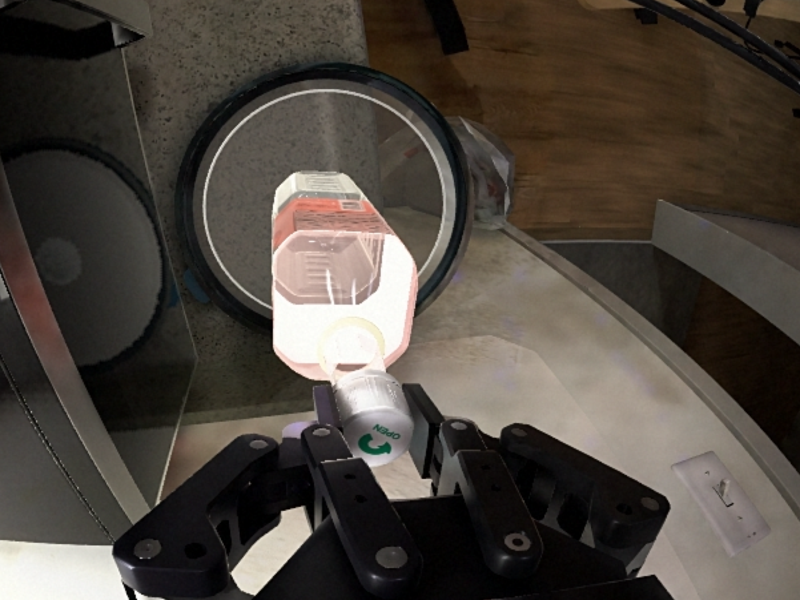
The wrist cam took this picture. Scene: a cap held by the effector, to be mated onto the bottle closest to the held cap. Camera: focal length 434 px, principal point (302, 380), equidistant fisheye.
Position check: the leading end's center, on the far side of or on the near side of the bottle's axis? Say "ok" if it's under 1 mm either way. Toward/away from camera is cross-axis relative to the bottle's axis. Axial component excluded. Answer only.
Far side
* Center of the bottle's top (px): (358, 375)
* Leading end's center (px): (364, 400)
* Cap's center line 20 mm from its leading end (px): (372, 434)
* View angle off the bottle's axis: 36°
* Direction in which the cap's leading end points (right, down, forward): [-0.04, -0.57, 0.82]
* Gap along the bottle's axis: 12.3 mm
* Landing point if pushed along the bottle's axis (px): (360, 382)
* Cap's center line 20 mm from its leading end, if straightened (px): (371, 434)
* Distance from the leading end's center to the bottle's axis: 4.0 mm
